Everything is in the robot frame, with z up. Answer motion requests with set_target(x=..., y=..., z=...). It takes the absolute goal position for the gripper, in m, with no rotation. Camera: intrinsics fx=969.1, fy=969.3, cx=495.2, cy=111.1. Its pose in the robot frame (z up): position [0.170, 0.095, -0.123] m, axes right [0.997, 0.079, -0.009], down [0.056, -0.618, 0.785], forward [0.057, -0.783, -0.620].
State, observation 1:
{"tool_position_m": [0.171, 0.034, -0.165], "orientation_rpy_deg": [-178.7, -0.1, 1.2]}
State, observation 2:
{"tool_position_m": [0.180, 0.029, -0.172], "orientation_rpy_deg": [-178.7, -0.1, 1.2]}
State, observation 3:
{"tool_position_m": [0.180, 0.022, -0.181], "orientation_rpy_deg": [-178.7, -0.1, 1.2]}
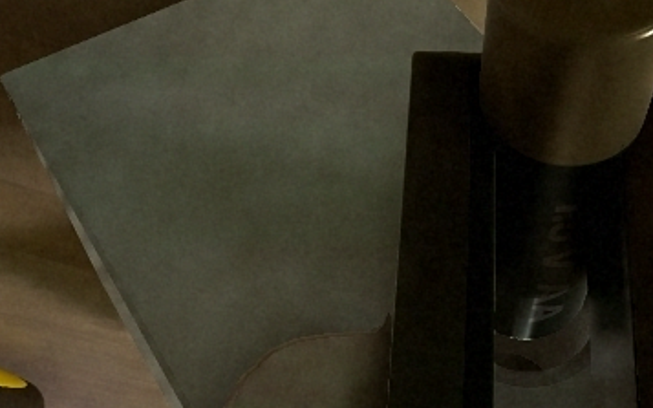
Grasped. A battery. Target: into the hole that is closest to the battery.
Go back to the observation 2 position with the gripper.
set_target(x=0.180, y=0.029, z=-0.172)

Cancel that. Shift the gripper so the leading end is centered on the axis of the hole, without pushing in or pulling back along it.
set_target(x=0.180, y=0.022, z=-0.179)
